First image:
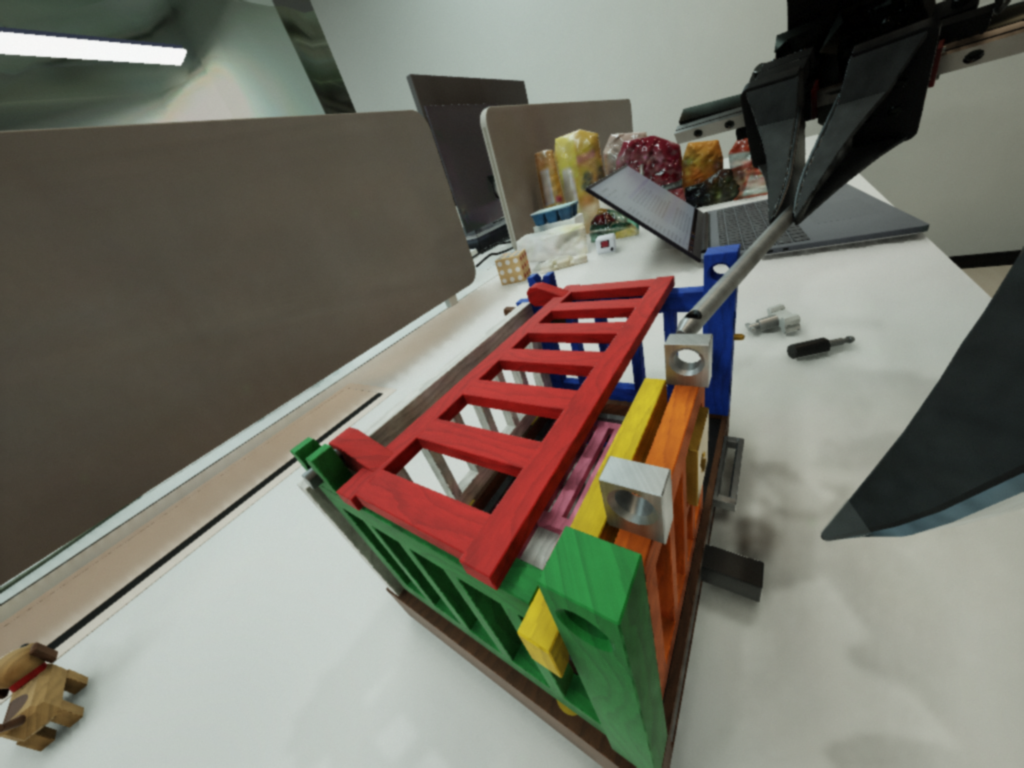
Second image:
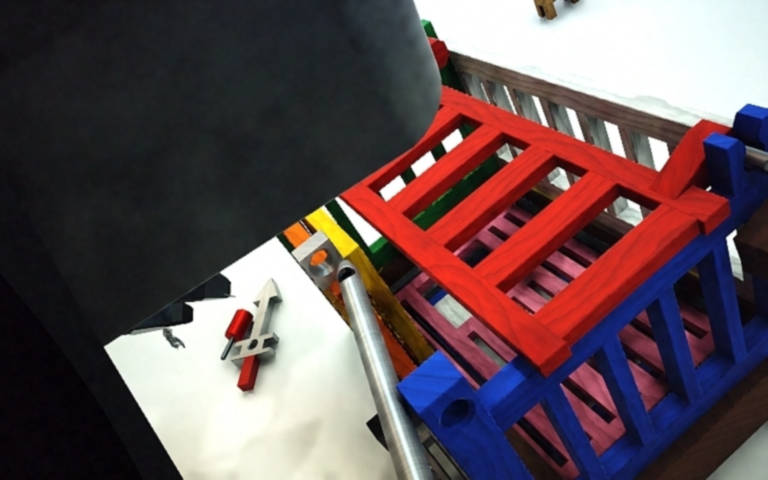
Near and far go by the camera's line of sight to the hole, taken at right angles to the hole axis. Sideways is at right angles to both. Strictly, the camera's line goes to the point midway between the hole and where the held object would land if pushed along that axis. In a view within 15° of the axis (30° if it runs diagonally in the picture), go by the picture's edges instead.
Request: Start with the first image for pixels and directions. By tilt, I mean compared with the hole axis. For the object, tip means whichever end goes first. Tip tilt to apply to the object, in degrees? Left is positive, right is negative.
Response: -12°

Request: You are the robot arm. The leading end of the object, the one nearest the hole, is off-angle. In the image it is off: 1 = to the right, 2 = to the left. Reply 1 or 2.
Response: 2

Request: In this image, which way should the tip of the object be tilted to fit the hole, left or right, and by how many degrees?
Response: Right, 12 degrees

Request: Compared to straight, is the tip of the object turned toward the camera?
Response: No

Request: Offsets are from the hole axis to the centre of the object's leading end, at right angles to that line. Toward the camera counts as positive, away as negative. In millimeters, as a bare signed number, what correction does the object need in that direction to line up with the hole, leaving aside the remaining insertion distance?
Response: 1.0

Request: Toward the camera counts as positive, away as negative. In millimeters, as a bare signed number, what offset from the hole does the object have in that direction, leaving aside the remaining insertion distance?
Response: -1.0

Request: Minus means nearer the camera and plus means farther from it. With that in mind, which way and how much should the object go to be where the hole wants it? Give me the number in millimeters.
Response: -1.0 mm

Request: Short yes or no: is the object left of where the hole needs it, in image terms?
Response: Yes
